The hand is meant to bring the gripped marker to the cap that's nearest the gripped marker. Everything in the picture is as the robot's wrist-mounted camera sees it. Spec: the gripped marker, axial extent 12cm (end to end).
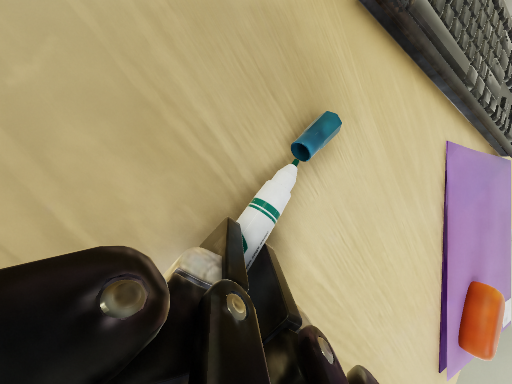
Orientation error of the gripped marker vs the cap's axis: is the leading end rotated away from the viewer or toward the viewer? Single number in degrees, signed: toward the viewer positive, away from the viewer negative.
-1

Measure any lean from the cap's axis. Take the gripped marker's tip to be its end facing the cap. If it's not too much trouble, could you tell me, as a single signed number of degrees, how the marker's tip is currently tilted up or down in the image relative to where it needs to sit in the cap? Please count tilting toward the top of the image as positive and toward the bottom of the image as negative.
+10°

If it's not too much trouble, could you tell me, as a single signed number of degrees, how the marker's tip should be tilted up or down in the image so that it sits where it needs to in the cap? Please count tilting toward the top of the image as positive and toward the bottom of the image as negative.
-10°

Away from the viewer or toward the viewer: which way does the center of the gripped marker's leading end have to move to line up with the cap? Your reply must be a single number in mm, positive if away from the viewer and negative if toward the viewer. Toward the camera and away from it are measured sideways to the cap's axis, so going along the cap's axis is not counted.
-1.7

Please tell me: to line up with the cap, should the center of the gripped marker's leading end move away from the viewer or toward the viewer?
toward

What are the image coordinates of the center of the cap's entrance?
(300, 152)

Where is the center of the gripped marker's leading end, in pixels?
(298, 159)

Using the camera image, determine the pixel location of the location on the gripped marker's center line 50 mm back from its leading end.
(252, 228)

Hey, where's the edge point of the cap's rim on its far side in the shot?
(295, 156)

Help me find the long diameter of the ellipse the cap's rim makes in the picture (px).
21 px

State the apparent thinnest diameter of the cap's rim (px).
14 px

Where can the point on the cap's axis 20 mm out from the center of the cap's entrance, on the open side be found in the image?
(279, 172)

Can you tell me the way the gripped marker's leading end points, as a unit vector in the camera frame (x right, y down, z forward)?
[0.55, -0.77, 0.33]

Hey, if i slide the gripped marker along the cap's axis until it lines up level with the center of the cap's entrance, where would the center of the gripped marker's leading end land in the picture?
(301, 156)

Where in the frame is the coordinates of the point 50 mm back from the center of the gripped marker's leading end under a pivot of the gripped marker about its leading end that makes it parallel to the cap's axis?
(239, 218)
